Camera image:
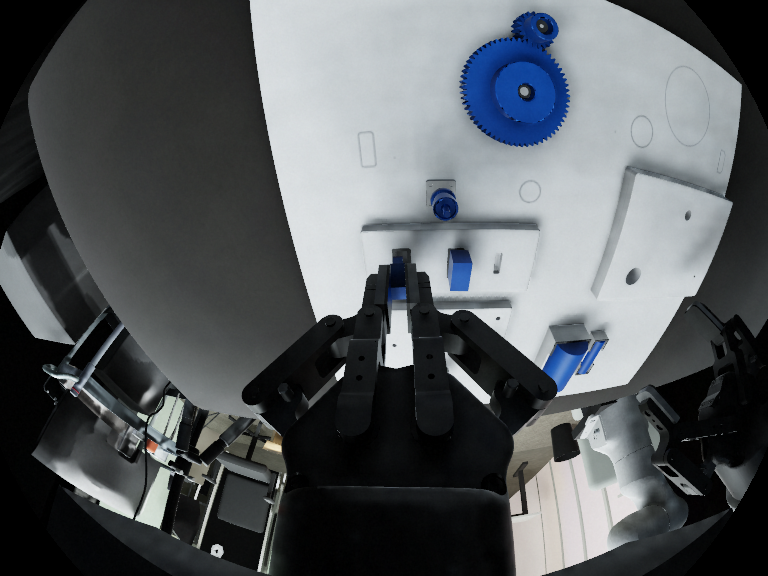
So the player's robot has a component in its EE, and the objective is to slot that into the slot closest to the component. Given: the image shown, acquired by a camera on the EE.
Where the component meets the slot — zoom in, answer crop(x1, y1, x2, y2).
crop(340, 220, 440, 320)
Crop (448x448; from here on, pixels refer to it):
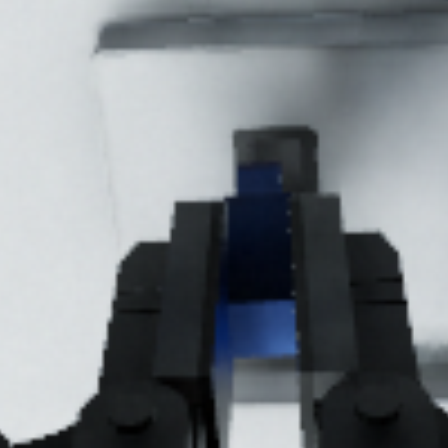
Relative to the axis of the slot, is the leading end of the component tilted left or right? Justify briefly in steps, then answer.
Leading end at (262, 212)
20 mm back along its center line: (262, 300)
If it were straight, that would be at (256, 295)
The difference has a component of 7.0 px right
At about 7.49 px/mm, that's 7.0 / 7.49 = 0.9 mm
Its back end leans asin(0.9 / 20) = 3° that way, so its leading end points left
Answer: Left
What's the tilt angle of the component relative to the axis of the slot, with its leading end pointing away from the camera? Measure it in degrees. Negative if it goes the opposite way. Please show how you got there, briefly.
Leading end at (262, 212)
20 mm back along its center line: (262, 300)
If it were straight, that would be at (256, 295)
The difference has a component of 5.3 px away from the camera
At about 5.96 px/mm, that's 5.3 / 5.96 = 0.9 mm
Its back end leans asin(0.9 / 20) = 3° that way, so its leading end points toward the camera
Answer: -3
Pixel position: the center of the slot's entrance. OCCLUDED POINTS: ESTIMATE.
(277, 197)
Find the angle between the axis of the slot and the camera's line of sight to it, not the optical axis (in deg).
33 degrees
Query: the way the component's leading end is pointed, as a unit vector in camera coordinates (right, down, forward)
[0.04, -0.64, 0.76]
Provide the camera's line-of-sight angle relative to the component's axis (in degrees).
36 degrees
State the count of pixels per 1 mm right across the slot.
6.8
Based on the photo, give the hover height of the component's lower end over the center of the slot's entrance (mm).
1.8 mm
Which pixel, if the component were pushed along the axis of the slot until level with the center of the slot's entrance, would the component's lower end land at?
(262, 206)
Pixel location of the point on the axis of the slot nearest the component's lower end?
(277, 203)
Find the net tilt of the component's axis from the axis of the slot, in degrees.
4 degrees
